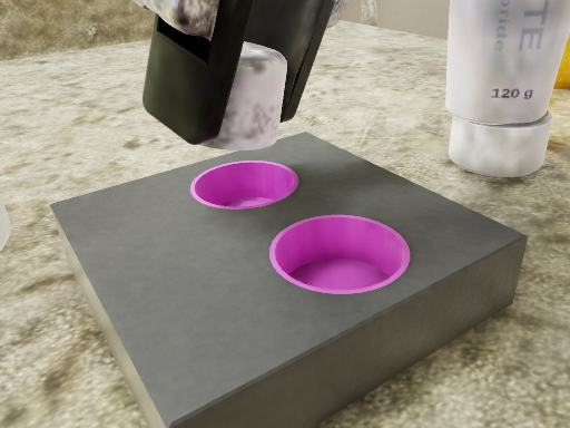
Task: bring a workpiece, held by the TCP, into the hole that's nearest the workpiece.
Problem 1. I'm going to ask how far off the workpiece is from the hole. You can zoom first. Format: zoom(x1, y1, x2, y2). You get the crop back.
zoom(100, 60, 330, 290)
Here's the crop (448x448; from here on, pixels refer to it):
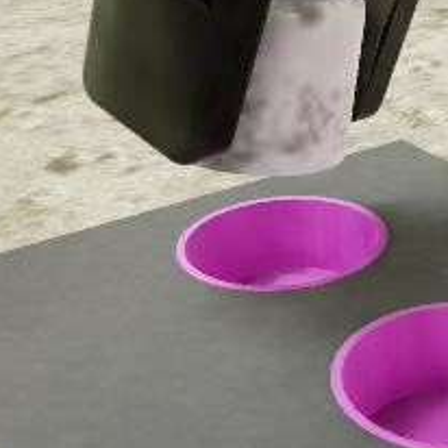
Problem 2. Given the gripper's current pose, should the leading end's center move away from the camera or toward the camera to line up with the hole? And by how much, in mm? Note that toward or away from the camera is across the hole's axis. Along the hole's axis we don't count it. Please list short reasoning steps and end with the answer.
Leading end at [245, 138], hole at [282, 238]
Gap along the axis ≈ 20.0 mm
Pushed straight in, it lands at [259, 263]
Its miss has a component of 22.6 px toward the camera
Scale that way ≈ 2.9 px/mm
Offset = 22.6 / 2.9 = 7.8 mm
So: Away, 7.8 mm
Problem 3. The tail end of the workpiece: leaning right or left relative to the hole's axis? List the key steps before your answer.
Leading end at [245, 138]
10 mm back along its center line: [251, 68]
If it were straight, that would be at [237, 68]
The difference has a component of 13.8 px right
At about 7.4 px/mm, that's 13.8 / 7.4 = 1.9 mm
Its tail end leans asin(1.9 / 10) = 11° that way, so its leading end points left
So: Right
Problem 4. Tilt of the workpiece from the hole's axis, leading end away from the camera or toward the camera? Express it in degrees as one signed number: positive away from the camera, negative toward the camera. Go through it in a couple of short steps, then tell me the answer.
Leading end at [245, 138]
10 mm back along its center line: [251, 68]
If it were straight, that would be at [237, 68]
The difference has a component of 0.3 px away from the camera
At about 2.09 px/mm, that's 0.3 / 2.09 = 0.1 mm
Its tail end leans asin(0.1 / 10) = 1° that way, so its leading end points toward the camera
So: -1
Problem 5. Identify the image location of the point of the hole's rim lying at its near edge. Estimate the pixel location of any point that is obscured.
[288, 285]
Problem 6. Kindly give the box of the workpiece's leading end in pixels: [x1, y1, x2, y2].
[141, 106, 345, 176]
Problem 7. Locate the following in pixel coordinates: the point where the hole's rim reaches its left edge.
[184, 248]
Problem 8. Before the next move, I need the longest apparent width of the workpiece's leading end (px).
205 px
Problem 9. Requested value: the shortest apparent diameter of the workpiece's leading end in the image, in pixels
66 px
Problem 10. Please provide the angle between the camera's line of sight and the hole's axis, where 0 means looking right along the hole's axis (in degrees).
64°
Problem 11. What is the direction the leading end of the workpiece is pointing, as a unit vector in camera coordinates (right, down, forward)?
[-0.14, 0.88, 0.46]
